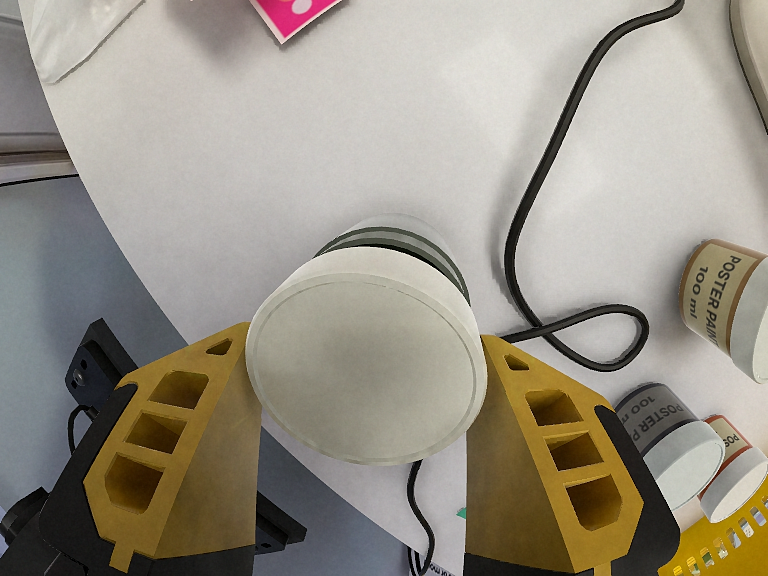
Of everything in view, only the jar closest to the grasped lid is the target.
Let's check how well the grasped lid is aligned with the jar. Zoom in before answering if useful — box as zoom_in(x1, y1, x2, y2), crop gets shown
zoom_in(200, 140, 510, 450)
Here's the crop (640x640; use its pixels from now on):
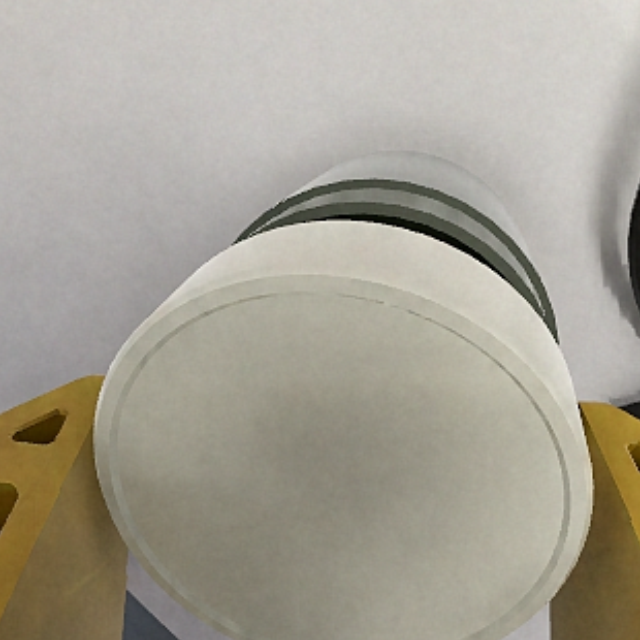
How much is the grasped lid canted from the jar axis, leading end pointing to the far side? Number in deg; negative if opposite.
-5
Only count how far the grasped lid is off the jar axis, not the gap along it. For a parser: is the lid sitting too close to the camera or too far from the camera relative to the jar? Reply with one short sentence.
It is too far from the camera.
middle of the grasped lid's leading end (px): [351, 437]
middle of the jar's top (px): [364, 396]
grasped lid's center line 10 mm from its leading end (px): [336, 486]
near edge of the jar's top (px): [420, 208]
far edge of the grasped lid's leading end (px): [307, 584]
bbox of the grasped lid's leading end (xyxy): [143, 219, 576, 594]
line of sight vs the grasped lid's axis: 34°
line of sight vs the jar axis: 26°
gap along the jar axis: 3.9 mm
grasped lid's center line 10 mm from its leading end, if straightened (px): [338, 480]
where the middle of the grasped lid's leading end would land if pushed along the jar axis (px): [355, 423]
